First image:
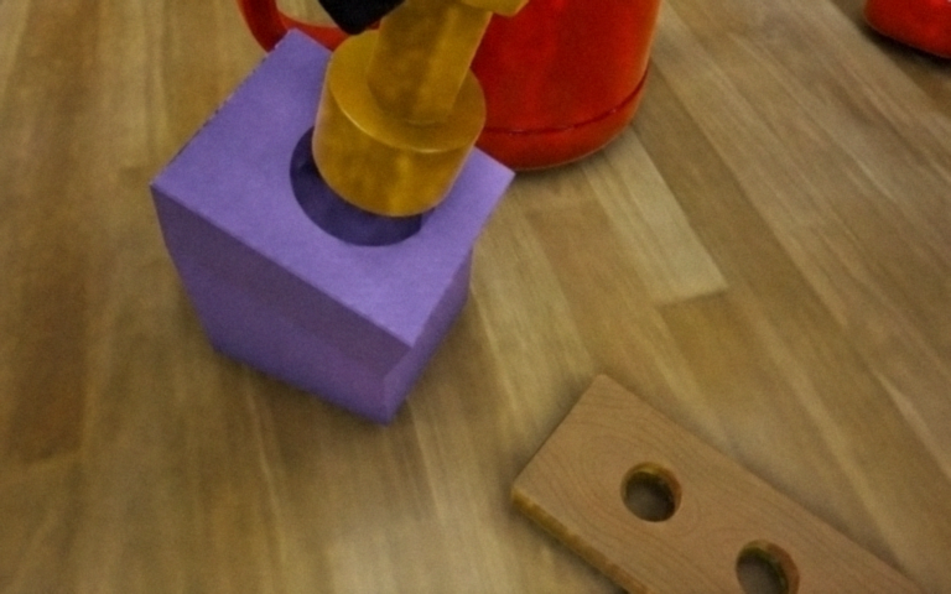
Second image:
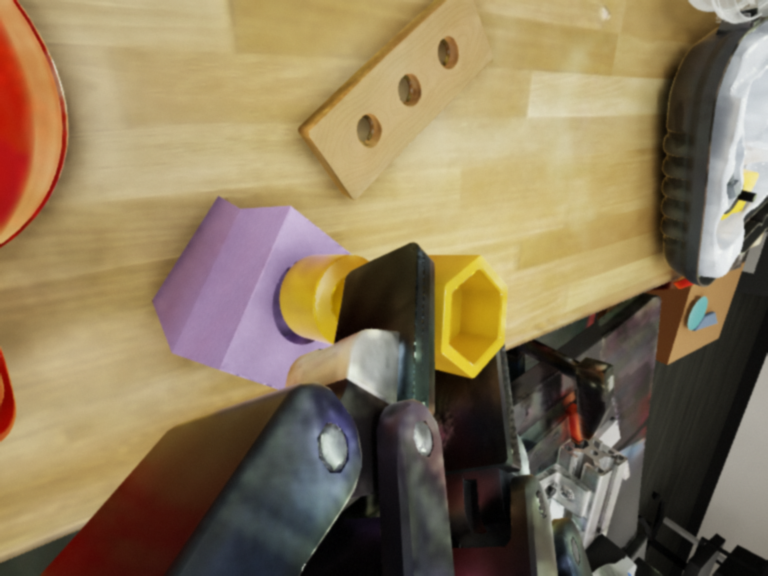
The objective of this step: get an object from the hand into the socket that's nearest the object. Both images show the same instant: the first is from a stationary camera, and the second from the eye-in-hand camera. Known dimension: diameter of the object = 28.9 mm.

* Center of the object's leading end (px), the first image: (385, 157)
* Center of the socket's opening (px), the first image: (366, 177)
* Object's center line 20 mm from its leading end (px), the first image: (410, 86)
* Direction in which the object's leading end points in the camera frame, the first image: [-0.33, 0.45, 0.83]
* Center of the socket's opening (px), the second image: (307, 301)
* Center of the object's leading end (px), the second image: (316, 296)
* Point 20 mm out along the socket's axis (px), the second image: (348, 307)
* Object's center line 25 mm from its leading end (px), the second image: (363, 302)
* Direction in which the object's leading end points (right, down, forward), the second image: [-0.68, -0.06, 0.73]
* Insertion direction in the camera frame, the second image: [-0.79, -0.08, 0.61]
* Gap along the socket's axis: 0.64 cm
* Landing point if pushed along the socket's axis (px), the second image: (303, 295)
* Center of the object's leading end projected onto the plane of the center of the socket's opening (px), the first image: (379, 172)

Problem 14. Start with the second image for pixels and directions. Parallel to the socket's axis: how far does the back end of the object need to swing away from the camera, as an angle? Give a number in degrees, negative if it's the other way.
+9.3

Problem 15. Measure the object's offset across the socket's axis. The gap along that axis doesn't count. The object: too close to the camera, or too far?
Too close

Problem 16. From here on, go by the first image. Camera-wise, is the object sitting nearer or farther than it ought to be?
farther

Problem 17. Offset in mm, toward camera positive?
-2.3 mm
